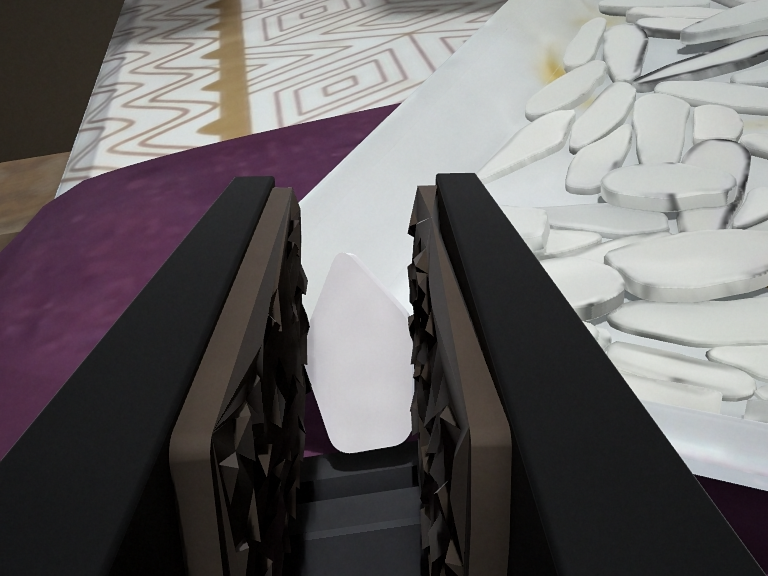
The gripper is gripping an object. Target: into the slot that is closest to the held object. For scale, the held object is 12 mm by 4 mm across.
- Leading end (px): [375, 446]
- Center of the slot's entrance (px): [351, 485]
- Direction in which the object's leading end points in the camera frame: [0.14, 0.99, 0.00]
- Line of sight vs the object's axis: 79 degrees
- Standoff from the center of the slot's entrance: 2.5 mm
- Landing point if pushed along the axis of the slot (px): [378, 468]
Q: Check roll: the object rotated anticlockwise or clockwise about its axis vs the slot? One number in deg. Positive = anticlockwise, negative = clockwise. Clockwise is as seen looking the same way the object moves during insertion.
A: -8
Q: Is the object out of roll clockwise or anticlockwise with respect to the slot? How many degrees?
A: 8 degrees clockwise
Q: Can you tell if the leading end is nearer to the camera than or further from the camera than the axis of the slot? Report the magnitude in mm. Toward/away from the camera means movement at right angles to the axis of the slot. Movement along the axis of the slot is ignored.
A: 3.5 mm further
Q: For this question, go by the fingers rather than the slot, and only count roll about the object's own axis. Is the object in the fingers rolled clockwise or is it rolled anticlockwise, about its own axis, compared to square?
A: Clockwise
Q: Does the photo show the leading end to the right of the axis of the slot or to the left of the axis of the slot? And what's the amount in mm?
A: 3.2 mm right
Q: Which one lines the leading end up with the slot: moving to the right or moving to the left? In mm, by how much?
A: 3.2 mm left
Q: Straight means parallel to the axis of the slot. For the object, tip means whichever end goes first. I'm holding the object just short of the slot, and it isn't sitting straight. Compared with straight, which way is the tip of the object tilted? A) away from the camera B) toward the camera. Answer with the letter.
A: B
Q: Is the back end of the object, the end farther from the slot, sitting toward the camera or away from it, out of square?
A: Away from it
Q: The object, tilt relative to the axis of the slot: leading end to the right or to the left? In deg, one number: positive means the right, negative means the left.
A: -1
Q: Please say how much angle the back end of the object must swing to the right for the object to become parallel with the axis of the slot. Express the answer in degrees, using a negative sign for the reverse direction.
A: -1
